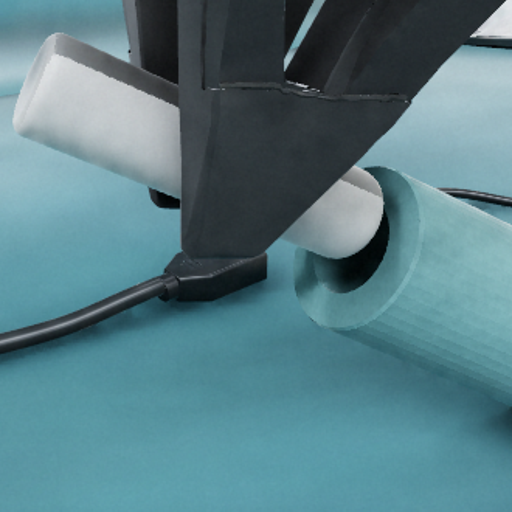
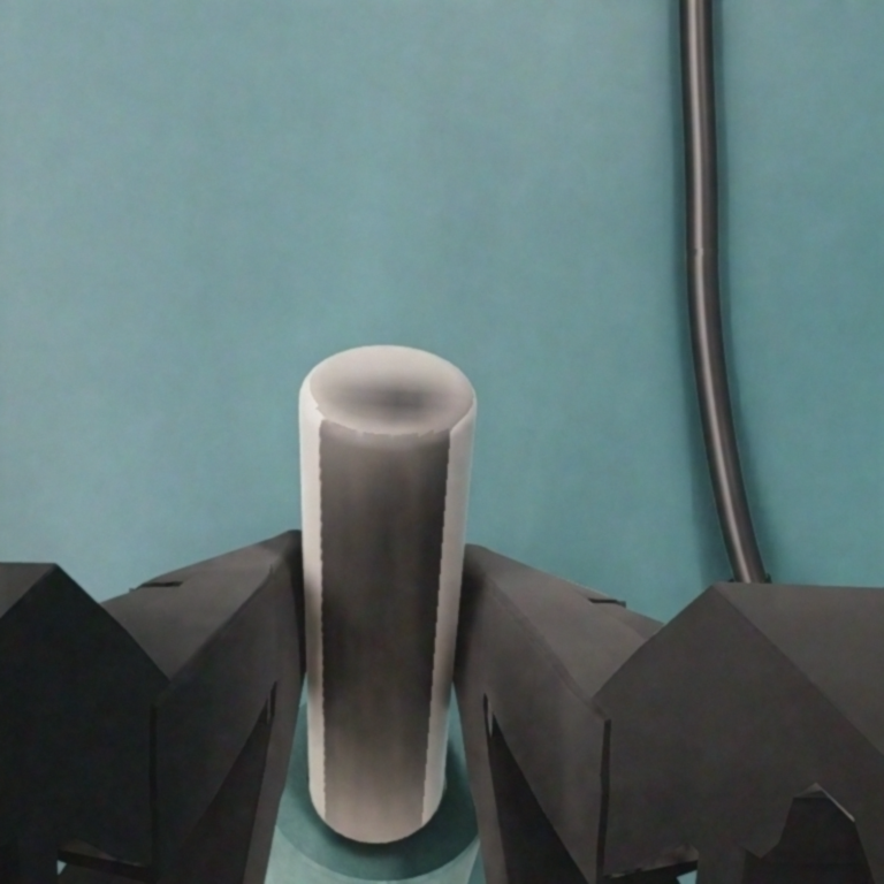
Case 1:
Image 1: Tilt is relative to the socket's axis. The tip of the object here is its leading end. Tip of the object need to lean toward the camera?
Yes
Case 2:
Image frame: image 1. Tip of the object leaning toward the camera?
No
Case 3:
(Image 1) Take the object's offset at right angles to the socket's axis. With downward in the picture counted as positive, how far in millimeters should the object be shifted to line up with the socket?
+4 mm
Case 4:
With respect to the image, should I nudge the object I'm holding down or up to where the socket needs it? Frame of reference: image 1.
down
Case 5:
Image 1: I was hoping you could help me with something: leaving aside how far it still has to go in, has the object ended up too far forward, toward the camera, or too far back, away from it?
forward
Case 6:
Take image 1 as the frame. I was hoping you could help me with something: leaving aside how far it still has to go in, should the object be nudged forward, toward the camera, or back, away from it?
back
